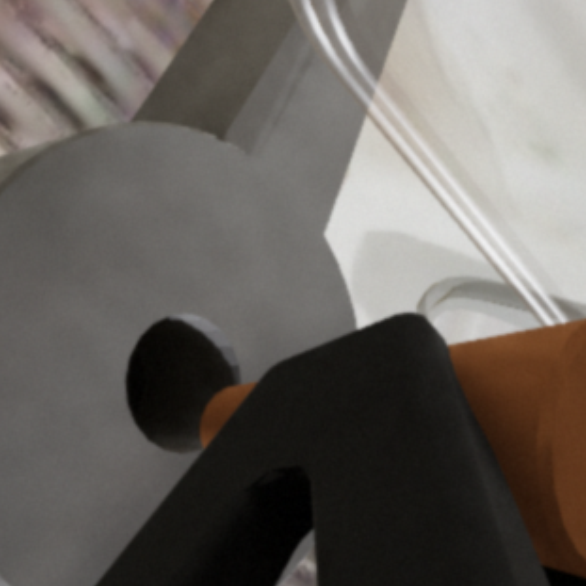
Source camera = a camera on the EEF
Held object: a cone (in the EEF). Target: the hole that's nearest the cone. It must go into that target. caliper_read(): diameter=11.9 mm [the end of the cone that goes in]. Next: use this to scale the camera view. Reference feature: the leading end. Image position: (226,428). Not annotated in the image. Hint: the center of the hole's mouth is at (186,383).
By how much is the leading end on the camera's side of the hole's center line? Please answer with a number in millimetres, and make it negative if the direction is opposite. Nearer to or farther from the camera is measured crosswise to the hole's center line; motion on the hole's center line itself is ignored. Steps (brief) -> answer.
Leading end at (226,428), hole at (186,383)
Gap along the axis ≈ 11.3 mm
Pushed straight in, it lands at (154,423)
Its miss has a component of 29.4 px closer to the camera
Scale that way ≈ 8.29 px/mm
Offset = 29.4 / 8.29 = 3.5 mm
=> +3.5
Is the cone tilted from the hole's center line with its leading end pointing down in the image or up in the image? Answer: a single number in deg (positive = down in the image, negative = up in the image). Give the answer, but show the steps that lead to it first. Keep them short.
Leading end at (226,428)
30 mm back along its center line: (493,441)
If it were straight, that would be at (490,445)
The difference has a component of 3.8 px up in the image
At about 13.99 px/mm, that's 3.8 / 13.99 = 0.3 mm
Its tail end leans asin(0.3 / 30) = 1° that way, so its leading end points down in the image
=> +1
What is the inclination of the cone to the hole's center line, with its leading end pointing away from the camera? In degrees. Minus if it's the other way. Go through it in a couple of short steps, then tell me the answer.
If it were straight, the cone would be seen about 38° from end-on
It's seen about 39° from end-on
Its tail end leans 39 - 38 = 1° farther from the camera, so its leading end points closer to the camera
=> -1
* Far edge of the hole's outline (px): (241,386)
